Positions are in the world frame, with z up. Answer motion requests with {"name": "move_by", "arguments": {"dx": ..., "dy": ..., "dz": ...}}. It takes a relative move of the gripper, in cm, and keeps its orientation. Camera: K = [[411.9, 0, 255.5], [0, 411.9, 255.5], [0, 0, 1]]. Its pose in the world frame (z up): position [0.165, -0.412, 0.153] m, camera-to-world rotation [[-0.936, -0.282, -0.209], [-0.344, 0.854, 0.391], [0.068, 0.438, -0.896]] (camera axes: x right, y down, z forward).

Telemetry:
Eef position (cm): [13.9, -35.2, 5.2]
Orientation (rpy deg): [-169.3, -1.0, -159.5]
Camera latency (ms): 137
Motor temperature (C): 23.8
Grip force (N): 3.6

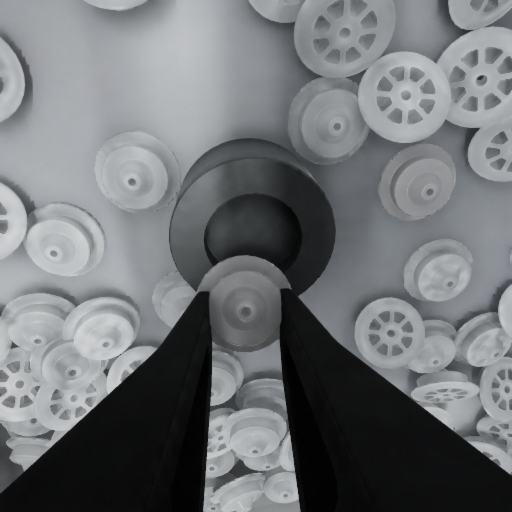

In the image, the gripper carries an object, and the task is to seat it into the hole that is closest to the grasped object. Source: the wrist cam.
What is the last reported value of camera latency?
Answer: 137 ms

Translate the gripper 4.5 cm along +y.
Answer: {"name": "move_by", "arguments": {"dx": 0.0, "dy": 4.5, "dz": 0.0}}
